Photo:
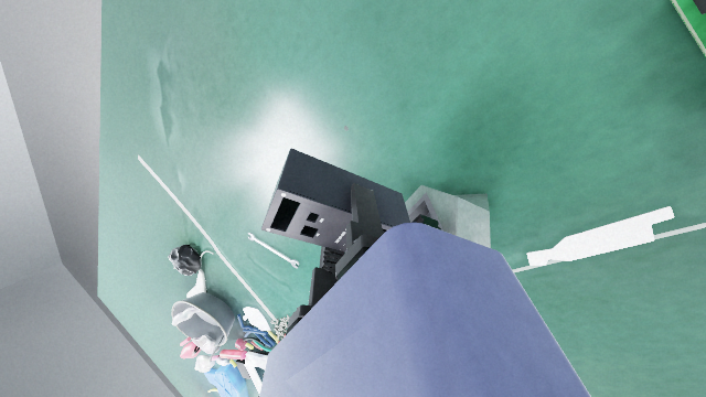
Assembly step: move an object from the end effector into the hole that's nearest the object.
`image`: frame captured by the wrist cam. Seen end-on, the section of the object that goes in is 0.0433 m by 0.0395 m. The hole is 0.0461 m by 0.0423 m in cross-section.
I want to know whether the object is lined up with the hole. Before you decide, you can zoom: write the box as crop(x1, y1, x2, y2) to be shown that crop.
crop(260, 87, 570, 397)
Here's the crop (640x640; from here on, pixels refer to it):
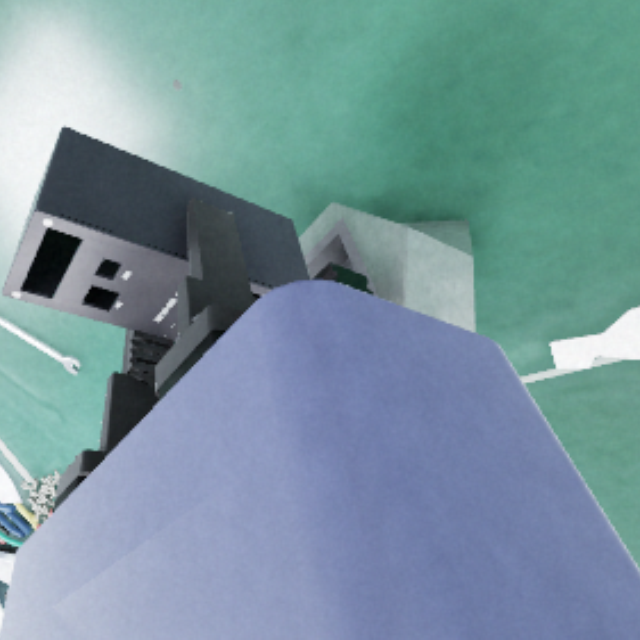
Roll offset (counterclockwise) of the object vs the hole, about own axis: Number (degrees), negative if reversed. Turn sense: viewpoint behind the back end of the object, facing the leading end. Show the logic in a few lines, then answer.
Across its leading end, its midline runs from (248, 317) to (306, 259)
Matched to the hole, that would run from (248, 318) to (306, 258)
So it's rolled about 1° clockwise
Final answer: -1
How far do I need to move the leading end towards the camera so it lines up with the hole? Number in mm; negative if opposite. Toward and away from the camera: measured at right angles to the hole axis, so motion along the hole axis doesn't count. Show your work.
Leading end at (275, 290), hole at (321, 303)
Gap along the axis ≈ 24.7 mm
Pushed straight in, it lands at (324, 307)
Its miss has a component of 3.8 px closer to the camera
Scale that way ≈ 1.57 px/mm
Offset = 3.8 / 1.57 = 2.4 mm
Final answer: -2.4
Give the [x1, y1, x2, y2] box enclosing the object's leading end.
[242, 220, 320, 363]
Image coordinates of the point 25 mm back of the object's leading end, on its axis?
(221, 271)
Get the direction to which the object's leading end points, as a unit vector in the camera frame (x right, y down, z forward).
[0.88, 0.32, 0.35]
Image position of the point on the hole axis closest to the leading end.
(273, 286)
